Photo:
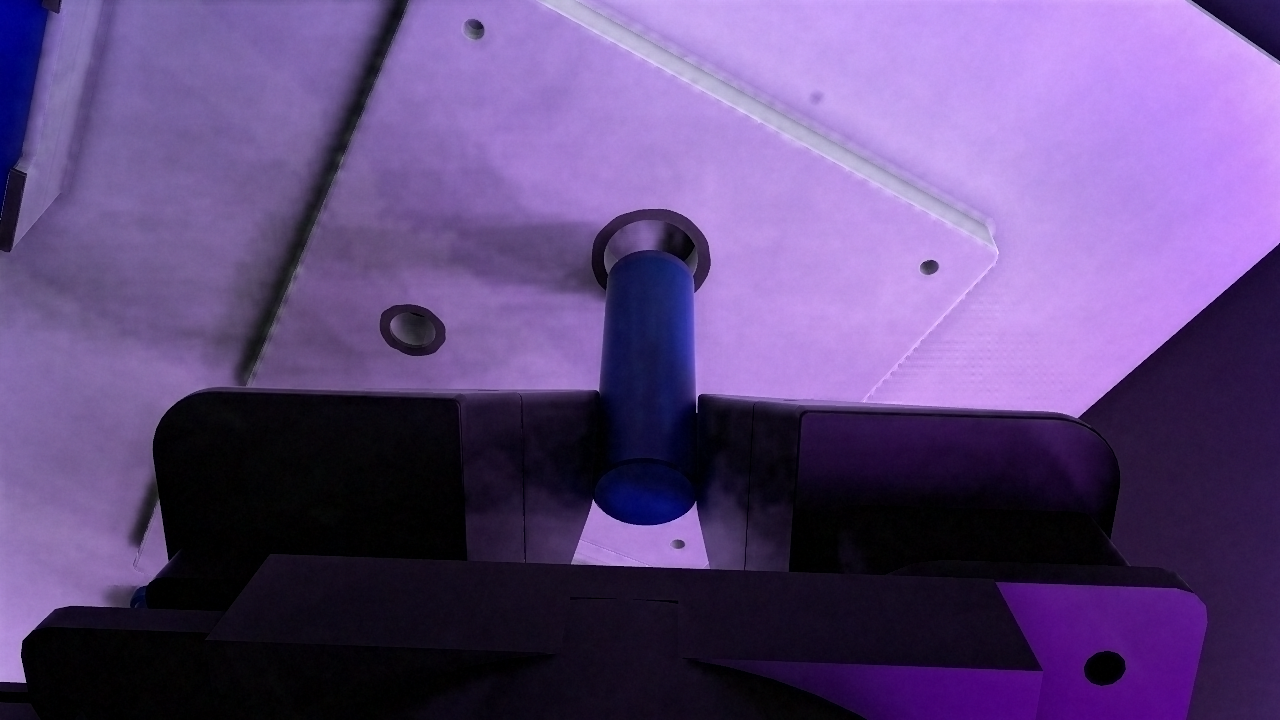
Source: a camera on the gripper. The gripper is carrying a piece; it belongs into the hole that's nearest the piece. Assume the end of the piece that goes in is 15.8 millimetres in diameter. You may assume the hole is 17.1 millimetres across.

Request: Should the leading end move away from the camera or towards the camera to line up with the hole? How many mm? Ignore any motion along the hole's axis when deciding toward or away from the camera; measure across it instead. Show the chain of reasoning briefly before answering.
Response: Leading end at (650, 282), hole at (650, 259)
Gap along the axis ≈ 3.2 mm
Pushed straight in, it lands at (650, 272)
Its miss has a component of 12.5 px away from the camera
Scale that way ≈ 4.49 px/mm
Offset = 12.5 / 4.49 = 2.8 mm
=> 2.8 mm towards
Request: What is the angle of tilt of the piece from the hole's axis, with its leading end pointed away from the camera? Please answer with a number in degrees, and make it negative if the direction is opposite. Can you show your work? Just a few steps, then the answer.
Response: If it were straight, the piece would be seen about 36° from end-on
It's seen about 40° from end-on
Its back end leans 40 - 36 = 4° away from the camera, so its leading end points towards the camera
=> -4
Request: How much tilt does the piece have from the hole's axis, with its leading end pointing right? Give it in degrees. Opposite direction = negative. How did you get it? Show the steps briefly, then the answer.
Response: Leading end at (650, 282)
30 mm back along its center line: (647, 402)
If it were straight, that would be at (648, 392)
The difference has a component of 0.5 px left
At about 6.23 px/mm, that's 0.5 / 6.23 = 0.1 mm
Its back end leans asin(0.1 / 30) = 0° that way
=> 0
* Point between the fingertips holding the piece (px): (656, 416)
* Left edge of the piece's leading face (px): (607, 281)
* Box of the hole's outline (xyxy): [604, 219, 697, 297]
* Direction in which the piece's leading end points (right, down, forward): [0.02, -0.70, 0.72]
